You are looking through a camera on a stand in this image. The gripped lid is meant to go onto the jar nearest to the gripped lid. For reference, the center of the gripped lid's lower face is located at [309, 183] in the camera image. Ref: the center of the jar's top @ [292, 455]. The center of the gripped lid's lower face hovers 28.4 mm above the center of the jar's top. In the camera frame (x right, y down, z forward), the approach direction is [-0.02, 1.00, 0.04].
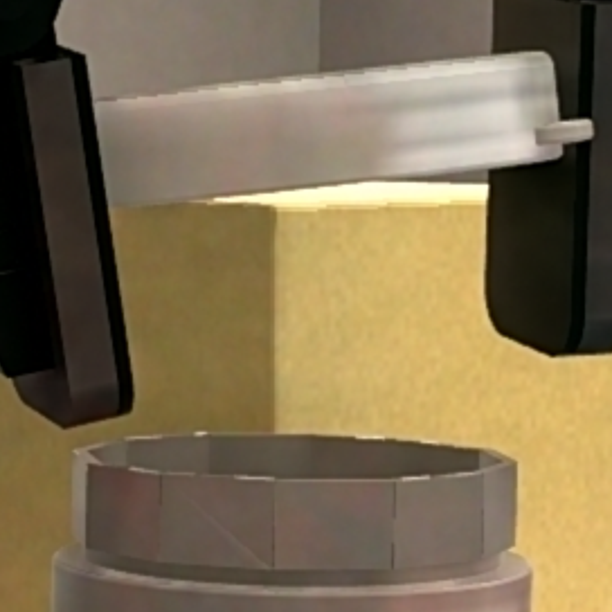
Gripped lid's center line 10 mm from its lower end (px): [299, 86]
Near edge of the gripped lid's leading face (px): [309, 189]
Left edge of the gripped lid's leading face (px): [56, 210]
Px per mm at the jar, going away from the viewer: 1.0
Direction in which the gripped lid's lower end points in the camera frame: [0.11, 0.99, 0.03]
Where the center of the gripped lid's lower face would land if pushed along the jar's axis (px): [304, 458]
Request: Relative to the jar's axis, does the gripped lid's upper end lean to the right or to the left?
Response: Left
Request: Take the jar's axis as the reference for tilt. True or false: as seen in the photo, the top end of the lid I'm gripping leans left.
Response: True
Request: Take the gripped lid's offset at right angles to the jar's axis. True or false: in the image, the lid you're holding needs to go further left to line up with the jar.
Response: True
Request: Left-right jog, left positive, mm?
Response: 1.2 mm
